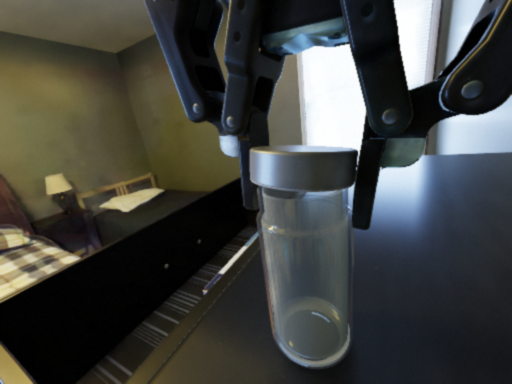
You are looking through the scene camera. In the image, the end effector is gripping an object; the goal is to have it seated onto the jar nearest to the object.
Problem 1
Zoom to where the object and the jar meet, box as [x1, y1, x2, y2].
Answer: [230, 130, 420, 320]
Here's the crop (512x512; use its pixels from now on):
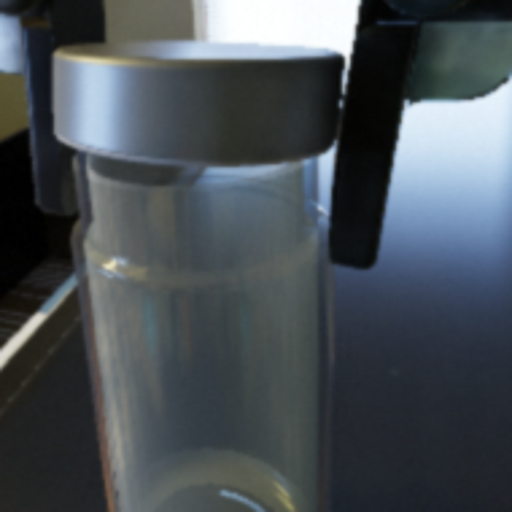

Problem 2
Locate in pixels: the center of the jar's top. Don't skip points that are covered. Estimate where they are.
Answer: [194, 214]

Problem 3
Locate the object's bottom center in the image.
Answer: [188, 132]

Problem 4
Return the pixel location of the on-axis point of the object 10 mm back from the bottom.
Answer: [191, 72]

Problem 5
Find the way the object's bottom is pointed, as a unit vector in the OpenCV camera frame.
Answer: [0.00, 0.97, 0.26]

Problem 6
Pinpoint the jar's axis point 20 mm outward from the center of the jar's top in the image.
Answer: [186, 101]

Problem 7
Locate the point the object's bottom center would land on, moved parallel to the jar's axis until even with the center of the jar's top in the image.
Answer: [194, 213]

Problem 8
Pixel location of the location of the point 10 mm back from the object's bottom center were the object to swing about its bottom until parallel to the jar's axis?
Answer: [184, 73]

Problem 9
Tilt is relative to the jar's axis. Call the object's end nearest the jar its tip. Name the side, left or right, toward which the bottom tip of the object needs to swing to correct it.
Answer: right

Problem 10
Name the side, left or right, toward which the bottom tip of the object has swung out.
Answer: left

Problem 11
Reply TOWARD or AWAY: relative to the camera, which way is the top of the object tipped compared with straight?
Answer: AWAY

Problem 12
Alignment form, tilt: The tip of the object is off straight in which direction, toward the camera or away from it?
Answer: The tip is off straight by 4° toward the camera.
